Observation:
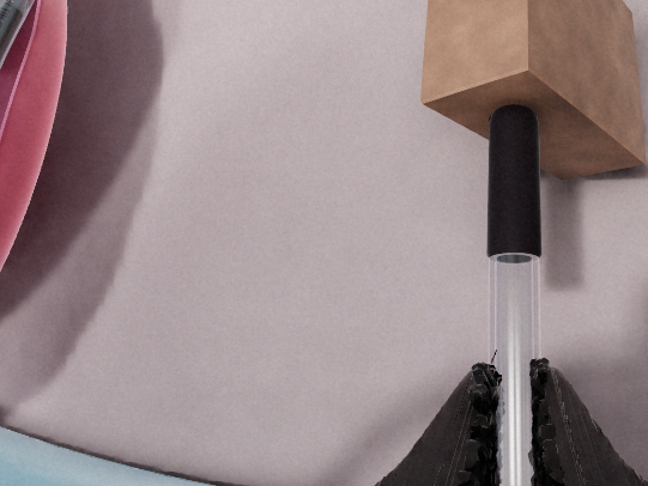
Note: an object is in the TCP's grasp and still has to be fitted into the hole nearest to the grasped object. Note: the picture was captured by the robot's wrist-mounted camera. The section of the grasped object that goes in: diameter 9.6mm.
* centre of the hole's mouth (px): (514, 119)
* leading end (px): (514, 114)
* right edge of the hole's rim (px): (539, 119)
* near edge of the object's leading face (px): (514, 102)
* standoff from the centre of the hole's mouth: 0.0011 m
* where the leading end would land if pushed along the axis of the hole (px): (514, 109)
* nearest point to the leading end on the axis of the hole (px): (514, 124)

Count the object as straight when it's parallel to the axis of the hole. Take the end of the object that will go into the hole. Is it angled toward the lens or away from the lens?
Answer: Away from the lens

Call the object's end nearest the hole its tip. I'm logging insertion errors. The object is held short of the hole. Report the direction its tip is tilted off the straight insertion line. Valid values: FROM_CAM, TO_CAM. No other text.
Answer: FROM_CAM

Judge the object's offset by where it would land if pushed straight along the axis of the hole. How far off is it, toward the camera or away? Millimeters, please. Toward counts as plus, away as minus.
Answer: +4.9 mm
